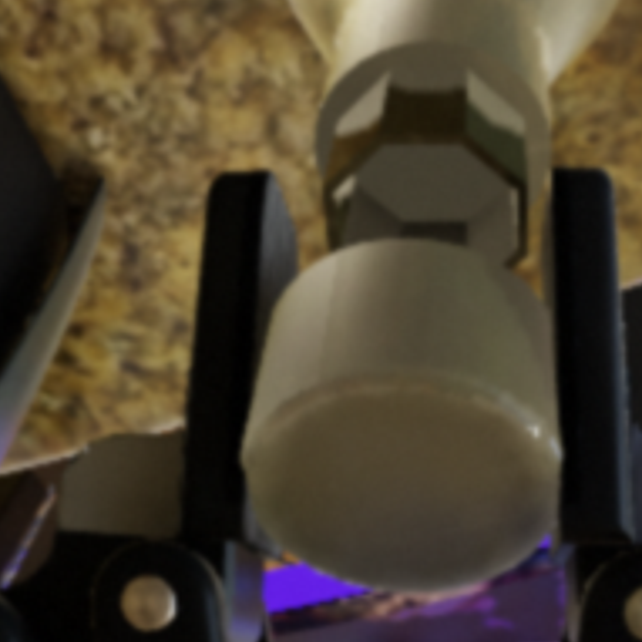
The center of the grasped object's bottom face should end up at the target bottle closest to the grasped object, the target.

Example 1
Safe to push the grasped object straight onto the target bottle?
Not yet. Shift the grasped object 5.1 mm closer to the camera. Then slide it straight on.
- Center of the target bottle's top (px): (425, 222)
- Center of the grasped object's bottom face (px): (412, 361)
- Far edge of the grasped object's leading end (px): (404, 465)
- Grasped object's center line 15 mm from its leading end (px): (404, 461)
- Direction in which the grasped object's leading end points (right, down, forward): [-0.01, -0.43, 0.90]
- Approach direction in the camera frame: [-0.01, -0.43, 0.90]
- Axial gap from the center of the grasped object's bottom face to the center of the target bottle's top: 19.0 mm
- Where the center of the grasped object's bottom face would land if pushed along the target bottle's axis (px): (421, 258)
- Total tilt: 0 degrees
